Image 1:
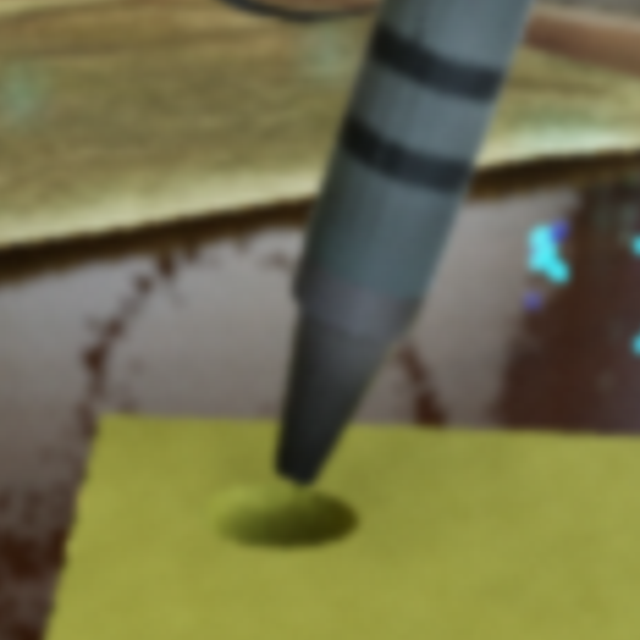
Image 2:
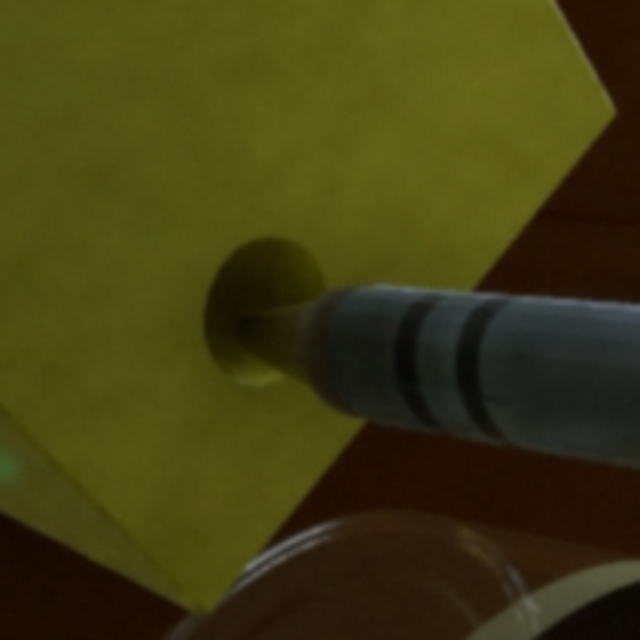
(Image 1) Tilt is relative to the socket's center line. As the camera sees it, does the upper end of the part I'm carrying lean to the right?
Yes

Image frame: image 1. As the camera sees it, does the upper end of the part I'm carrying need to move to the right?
No

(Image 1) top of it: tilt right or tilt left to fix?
left

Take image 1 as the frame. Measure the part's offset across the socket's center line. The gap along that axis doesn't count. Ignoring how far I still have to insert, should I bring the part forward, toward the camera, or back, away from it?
I should bring it forward.

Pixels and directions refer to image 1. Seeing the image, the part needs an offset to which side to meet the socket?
The left

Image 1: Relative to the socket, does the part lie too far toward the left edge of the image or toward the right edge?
It lies too far toward the right edge.

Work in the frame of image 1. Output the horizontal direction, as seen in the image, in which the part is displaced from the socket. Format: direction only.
right

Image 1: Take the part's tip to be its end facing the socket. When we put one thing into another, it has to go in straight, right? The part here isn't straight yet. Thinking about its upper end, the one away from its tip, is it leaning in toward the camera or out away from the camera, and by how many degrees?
In toward the camera, 2 degrees.

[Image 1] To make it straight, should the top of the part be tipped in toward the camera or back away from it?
It should be tipped 2 degrees back away from the camera.

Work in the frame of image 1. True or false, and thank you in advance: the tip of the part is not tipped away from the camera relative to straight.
False
